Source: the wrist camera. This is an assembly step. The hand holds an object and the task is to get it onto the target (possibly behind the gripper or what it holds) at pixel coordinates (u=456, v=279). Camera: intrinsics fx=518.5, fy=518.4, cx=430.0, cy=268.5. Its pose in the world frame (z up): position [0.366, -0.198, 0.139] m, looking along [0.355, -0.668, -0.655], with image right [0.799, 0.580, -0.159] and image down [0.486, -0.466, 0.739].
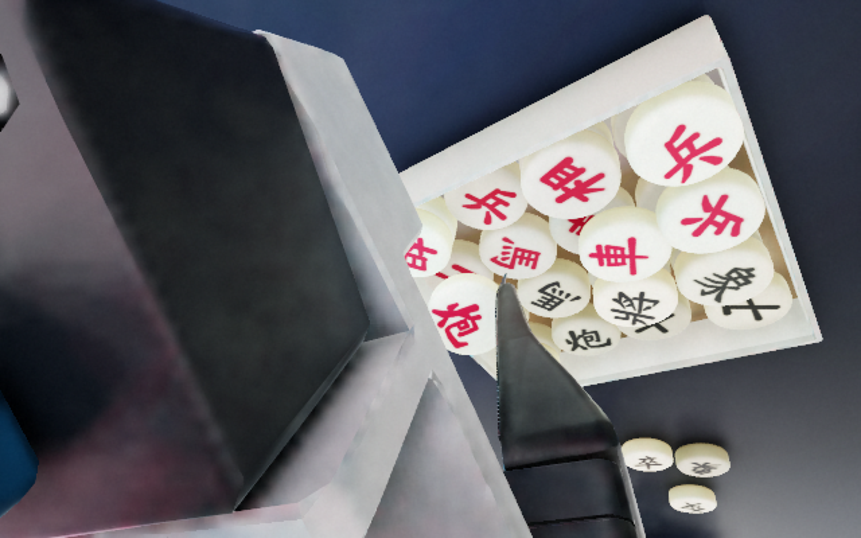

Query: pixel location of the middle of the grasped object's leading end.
(469, 308)
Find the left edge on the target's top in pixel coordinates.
(422, 274)
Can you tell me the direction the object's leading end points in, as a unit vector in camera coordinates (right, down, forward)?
[0.17, -0.35, 0.92]
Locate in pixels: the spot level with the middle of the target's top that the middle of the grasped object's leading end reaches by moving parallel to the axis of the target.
(475, 265)
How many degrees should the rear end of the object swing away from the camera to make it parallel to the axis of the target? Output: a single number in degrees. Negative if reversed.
+27
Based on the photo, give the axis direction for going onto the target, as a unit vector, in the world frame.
[0.00, 0.00, -1.00]
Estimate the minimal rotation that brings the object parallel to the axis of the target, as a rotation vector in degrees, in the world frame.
[21, 17, 0]
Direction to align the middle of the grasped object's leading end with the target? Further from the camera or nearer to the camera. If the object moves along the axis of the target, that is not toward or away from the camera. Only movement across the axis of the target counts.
further
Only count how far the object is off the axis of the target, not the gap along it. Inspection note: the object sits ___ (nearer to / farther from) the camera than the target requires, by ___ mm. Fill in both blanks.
Nearer to, 9 mm
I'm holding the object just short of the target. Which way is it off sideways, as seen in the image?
Right.
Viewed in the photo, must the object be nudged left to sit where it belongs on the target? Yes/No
Yes
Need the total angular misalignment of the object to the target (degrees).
27 degrees
